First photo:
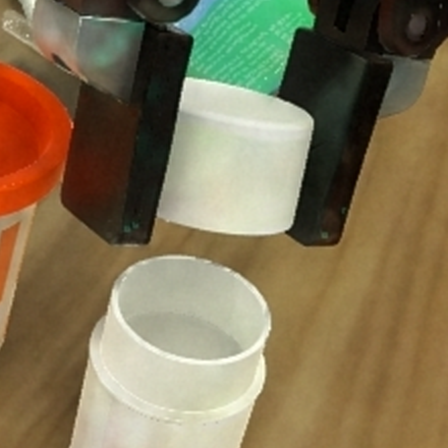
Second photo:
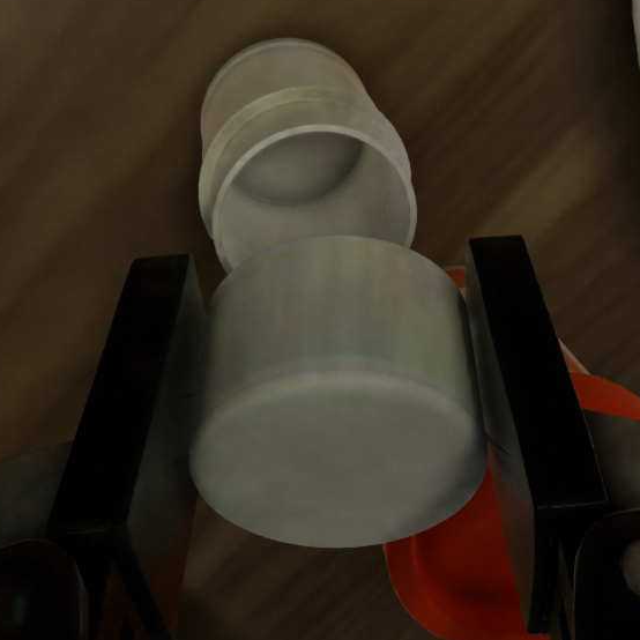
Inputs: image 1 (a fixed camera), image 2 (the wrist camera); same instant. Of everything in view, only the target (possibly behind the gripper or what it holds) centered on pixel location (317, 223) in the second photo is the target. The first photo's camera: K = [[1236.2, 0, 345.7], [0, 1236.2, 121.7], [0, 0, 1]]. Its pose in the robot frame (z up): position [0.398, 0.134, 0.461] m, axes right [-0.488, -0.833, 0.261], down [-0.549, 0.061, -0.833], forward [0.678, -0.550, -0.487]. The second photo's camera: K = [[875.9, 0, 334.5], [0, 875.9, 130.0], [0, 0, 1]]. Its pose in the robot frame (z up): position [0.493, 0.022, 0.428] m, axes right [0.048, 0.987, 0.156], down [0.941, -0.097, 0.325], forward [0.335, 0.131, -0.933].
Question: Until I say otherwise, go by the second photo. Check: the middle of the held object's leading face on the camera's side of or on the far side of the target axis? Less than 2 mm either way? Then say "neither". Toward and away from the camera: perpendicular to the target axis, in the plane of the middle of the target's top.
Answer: far side
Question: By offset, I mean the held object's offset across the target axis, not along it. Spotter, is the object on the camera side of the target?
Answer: No
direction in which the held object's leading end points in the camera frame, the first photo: [-0.22, 0.96, 0.17]
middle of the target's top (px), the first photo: (192, 306)
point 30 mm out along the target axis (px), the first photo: (227, 172)
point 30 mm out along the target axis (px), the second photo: (354, 338)
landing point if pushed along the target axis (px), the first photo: (182, 286)
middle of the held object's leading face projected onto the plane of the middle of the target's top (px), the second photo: (316, 258)
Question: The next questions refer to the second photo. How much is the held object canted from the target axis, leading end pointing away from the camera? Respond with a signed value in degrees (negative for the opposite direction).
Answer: -16
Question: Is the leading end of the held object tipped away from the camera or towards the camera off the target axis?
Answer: towards
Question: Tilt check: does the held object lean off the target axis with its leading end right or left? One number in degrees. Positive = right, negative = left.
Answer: 12
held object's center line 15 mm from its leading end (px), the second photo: (338, 435)
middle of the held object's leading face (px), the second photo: (337, 329)
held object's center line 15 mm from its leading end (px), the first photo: (220, 124)
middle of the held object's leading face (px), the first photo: (203, 204)
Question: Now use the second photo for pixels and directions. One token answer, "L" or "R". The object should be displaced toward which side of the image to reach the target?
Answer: R
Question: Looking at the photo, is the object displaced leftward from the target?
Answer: Yes
